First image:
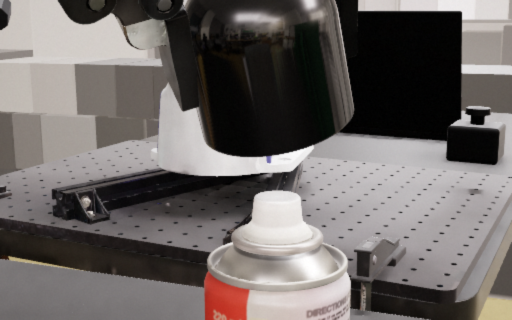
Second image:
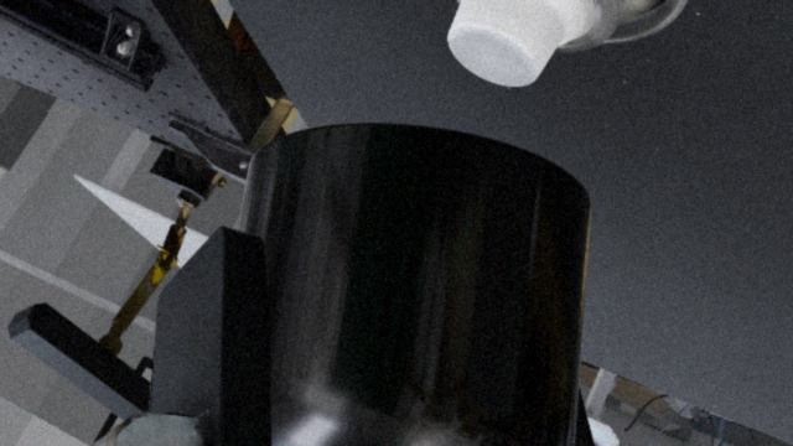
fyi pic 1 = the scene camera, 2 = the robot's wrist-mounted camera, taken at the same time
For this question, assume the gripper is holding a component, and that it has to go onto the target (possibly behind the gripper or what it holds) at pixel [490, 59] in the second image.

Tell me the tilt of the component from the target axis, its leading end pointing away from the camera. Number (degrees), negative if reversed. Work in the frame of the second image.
3
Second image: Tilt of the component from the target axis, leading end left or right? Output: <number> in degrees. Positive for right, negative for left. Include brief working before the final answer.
Leading end at (418, 196)
30 mm back along its center line: (394, 388)
If it were straight, that would be at (329, 369)
The difference has a component of 66.6 px right
At about 6.87 px/mm, that's 66.6 / 6.87 = 9.7 mm
Its rear end leans asin(9.7 / 30) = 19° that way, so its leading end points left
Answer: -19
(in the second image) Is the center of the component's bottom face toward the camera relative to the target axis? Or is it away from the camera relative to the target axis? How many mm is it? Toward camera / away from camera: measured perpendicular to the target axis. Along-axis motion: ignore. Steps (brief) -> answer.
The second image: leading end at (418, 196), target at (490, 59)
The first image: leading end at (277, 120), target at (277, 195)
Let g be the gap along the axis, d the offset away from the second image's camera, and s the offset to the right in the second image
s ≈ -0.4 mm
In the second image it looks 23.5 mm out along the axis: 0.88 g + 0.47 d = 23.5
In the first image it looks 0.4 mm across the axis (right is positive): -0.74 d - 0.68 s = 0.4
Solving: g = 26.8 mm, d = -0.2 mm
Answer: toward, 0.2 mm
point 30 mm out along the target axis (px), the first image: (276, 111)
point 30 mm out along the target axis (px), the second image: (411, 215)
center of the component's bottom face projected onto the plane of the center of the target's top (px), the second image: (489, 58)
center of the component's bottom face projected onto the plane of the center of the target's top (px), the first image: (278, 195)
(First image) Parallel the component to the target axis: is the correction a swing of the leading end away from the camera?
no
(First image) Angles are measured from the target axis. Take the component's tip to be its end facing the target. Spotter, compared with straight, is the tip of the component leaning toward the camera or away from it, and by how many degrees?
Away from the camera, 16°
